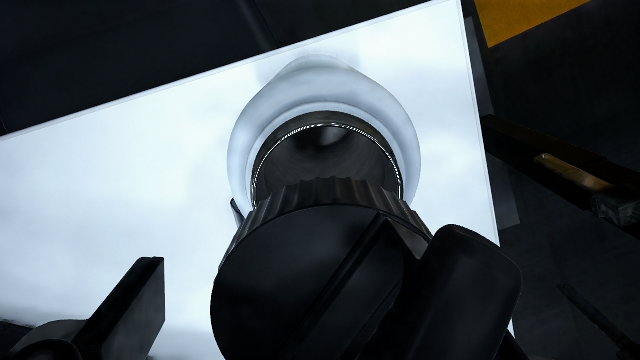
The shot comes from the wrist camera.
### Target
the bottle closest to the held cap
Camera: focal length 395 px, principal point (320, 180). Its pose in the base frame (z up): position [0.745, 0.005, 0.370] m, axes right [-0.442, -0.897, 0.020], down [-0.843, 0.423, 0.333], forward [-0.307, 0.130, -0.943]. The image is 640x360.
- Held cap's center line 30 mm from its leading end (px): (336, 337)

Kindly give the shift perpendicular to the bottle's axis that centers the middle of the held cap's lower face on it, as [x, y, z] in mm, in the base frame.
[14.9, -6.5, 0.0]
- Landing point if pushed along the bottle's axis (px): (328, 235)

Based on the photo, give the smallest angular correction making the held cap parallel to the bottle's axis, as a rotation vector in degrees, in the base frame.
[0, 0, 0]

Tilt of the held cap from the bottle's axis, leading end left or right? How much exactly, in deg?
0°
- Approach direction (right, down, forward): [-0.02, -0.33, 0.94]

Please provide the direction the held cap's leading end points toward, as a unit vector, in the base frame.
[-0.01, -0.01, -1.00]
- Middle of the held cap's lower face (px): (331, 273)
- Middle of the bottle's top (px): (326, 197)
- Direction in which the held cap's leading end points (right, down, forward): [-0.01, -0.33, 0.94]

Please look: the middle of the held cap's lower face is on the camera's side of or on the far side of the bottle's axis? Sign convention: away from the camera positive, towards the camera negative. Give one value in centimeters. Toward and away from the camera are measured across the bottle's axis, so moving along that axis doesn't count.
1.63

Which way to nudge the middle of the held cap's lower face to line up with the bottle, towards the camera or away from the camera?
Towards
